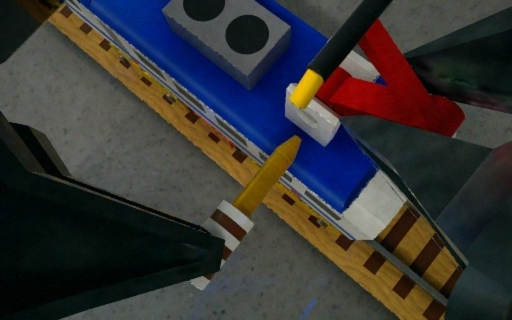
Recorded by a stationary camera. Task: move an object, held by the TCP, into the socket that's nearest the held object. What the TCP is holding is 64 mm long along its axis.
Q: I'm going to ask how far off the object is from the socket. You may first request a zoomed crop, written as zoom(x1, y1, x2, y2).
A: zoom(230, 80, 370, 220)
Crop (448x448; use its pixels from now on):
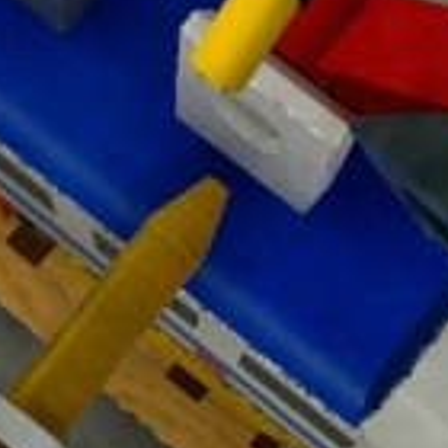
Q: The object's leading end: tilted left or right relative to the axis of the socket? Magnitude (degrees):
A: 1° left
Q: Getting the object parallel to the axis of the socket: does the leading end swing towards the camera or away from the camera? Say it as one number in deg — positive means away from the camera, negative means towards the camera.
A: -7
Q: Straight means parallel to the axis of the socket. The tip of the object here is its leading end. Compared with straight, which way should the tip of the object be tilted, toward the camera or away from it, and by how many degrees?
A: Toward the camera, 7°
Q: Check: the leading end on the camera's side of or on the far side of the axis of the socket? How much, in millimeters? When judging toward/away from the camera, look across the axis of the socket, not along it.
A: 0.2 mm to the far side
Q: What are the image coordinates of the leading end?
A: (217, 186)
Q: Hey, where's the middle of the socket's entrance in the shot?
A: (249, 122)
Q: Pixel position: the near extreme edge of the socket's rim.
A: (256, 112)
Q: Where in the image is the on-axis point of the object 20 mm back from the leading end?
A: (114, 315)
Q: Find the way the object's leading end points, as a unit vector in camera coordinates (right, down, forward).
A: [0.62, -0.75, 0.23]
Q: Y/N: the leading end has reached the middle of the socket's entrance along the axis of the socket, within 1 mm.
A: No
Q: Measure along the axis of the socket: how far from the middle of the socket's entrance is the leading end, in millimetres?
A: 8.3 mm
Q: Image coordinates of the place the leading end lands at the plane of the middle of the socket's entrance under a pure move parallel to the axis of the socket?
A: (262, 133)
